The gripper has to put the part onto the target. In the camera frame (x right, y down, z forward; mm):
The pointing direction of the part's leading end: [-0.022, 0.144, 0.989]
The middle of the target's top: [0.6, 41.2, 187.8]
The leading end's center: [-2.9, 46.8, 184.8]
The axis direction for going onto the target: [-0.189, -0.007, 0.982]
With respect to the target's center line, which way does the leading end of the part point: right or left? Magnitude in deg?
10 degrees right
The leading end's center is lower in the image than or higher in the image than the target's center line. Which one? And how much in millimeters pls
6 mm lower
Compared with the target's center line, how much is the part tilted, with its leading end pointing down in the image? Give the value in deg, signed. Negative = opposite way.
+9
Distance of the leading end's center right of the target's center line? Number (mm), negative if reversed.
-4
